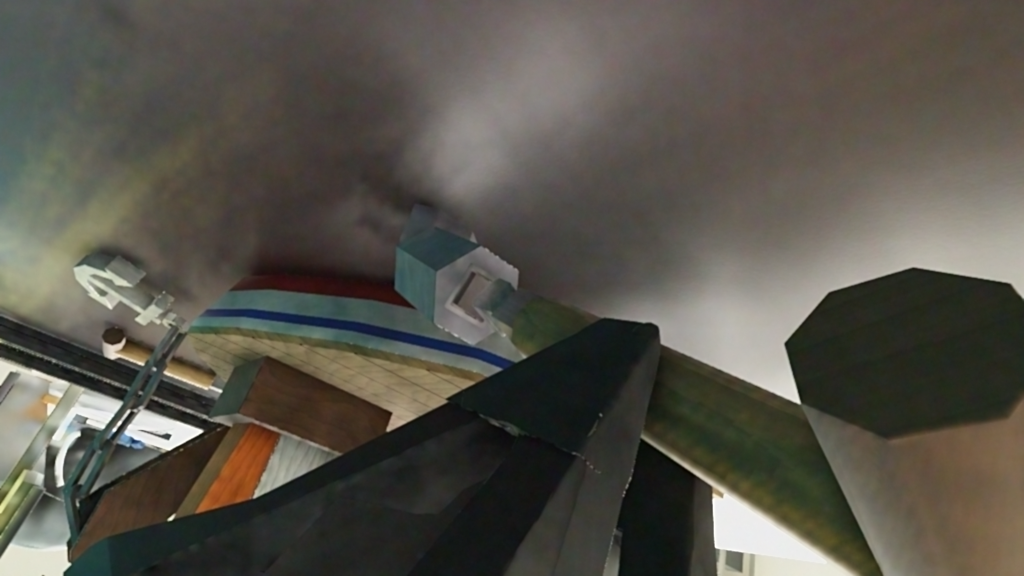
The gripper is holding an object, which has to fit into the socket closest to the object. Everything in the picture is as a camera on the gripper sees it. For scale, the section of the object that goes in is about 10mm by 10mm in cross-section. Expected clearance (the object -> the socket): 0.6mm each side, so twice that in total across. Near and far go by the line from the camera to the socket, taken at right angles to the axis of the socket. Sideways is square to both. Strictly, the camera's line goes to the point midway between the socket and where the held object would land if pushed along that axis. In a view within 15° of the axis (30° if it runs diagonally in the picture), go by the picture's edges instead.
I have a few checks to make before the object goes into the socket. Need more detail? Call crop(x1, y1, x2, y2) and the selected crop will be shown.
crop(420, 210, 580, 370)
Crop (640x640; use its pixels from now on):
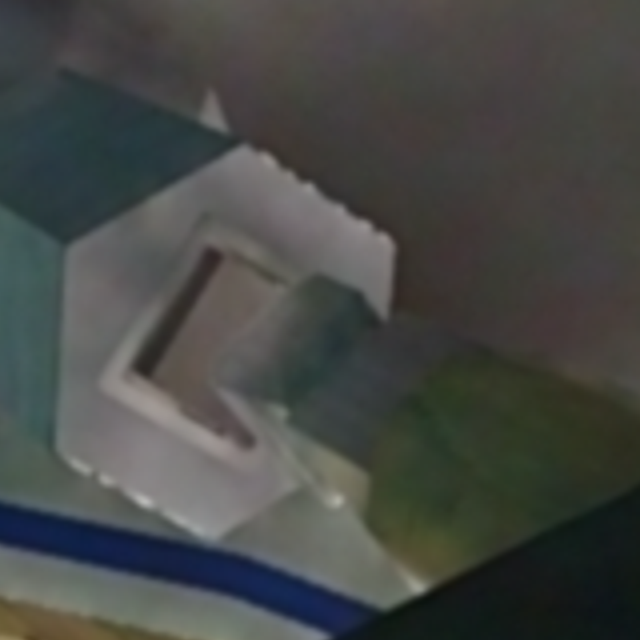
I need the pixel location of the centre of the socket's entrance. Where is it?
[229, 345]
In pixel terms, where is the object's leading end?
[280, 363]
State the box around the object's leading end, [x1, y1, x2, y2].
[196, 273, 361, 452]
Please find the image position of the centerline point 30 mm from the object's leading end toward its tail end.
[515, 493]
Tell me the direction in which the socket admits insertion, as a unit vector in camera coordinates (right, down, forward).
[-0.44, -0.23, 0.87]
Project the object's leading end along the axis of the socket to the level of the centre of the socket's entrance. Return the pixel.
[263, 353]
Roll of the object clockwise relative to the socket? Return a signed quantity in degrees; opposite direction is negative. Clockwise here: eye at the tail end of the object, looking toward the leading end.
17.9
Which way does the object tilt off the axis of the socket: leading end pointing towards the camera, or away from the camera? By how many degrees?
towards, 0.9 deg
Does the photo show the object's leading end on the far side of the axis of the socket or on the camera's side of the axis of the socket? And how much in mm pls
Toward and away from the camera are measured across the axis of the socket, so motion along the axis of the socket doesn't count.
far side, 2.5 mm
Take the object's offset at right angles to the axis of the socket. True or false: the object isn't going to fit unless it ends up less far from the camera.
True
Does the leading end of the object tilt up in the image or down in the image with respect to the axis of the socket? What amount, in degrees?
down, 1.3 deg
